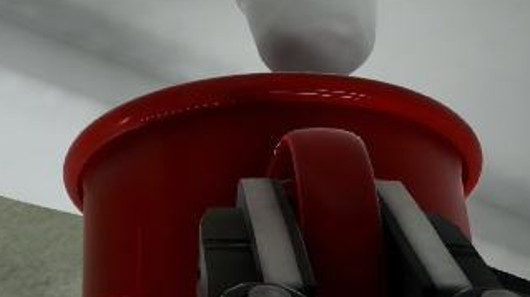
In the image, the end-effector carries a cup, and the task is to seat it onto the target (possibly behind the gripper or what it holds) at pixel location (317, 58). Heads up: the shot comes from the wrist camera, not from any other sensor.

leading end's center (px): (264, 167)
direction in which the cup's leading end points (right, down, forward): [0.04, -0.86, 0.51]
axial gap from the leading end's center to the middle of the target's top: 30.5 mm
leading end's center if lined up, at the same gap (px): (330, 164)
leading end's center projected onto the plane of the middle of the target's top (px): (256, 62)

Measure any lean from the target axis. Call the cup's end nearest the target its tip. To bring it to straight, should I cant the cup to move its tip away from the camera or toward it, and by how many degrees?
Tip away from the camera, 7°
